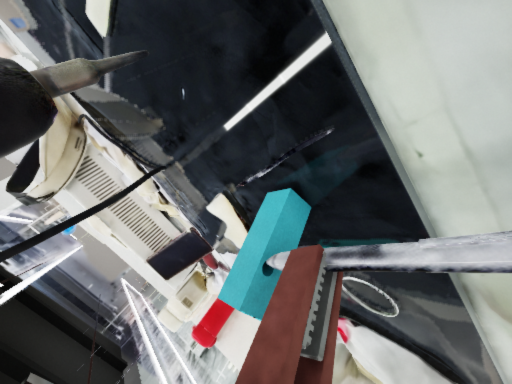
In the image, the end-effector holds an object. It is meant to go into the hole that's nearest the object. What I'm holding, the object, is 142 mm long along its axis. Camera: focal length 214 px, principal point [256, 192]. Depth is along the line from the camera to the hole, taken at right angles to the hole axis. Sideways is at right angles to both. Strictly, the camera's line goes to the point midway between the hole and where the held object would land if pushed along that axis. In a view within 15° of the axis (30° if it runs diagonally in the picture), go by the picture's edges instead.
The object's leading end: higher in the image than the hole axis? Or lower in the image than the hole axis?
higher

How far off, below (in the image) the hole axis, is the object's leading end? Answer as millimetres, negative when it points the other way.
-3.4

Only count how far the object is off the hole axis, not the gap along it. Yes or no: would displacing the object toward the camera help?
No

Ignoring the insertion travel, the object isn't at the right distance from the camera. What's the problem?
It's too close to the camera.

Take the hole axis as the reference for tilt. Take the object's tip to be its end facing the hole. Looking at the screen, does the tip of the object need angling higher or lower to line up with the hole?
Higher

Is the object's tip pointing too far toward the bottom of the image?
Yes
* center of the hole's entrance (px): [268, 267]
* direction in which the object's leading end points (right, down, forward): [-0.58, 0.28, 0.77]
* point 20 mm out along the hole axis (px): [288, 272]
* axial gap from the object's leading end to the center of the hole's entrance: 2.7 mm
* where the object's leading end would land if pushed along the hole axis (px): [264, 261]
